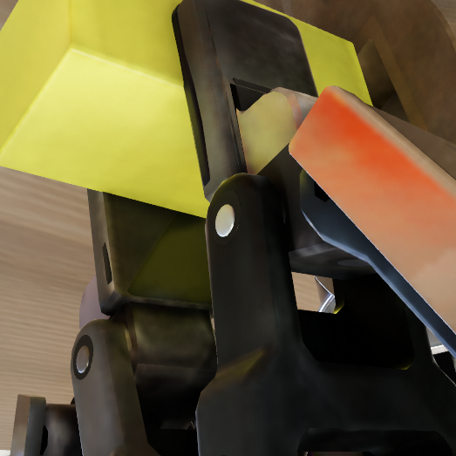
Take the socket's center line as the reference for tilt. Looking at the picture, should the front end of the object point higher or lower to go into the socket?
higher

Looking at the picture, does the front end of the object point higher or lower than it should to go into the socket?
lower

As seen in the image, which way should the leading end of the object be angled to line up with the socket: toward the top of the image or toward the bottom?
top

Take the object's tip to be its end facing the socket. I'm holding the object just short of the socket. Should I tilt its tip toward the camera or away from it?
Toward the camera.
